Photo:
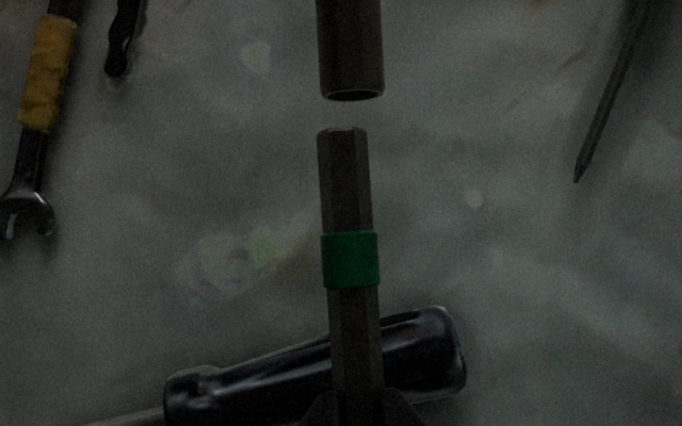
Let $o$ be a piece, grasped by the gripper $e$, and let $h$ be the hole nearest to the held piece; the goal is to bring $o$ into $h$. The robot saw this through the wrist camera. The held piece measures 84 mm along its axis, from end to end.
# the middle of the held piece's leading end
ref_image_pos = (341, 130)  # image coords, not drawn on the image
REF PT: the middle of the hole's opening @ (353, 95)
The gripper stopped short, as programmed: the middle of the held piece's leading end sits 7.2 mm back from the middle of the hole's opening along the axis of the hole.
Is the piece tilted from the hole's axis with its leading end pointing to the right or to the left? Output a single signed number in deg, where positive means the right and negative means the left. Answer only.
-1
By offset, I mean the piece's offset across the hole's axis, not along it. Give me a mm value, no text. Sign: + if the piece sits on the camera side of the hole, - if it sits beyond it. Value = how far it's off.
5.3
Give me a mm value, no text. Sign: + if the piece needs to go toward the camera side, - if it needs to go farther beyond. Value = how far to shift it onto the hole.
-5.3
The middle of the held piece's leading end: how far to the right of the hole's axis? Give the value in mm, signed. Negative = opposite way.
-2.5
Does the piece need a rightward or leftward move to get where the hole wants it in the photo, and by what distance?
Rightward, 2.5 mm
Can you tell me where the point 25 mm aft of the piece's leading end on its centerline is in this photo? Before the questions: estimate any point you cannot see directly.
(350, 267)
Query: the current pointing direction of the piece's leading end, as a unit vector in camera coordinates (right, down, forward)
[-0.07, -1.00, 0.03]
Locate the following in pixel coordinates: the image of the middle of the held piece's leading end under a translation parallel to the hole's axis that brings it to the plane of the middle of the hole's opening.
(339, 90)
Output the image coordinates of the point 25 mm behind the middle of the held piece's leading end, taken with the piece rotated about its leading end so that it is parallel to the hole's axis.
(348, 267)
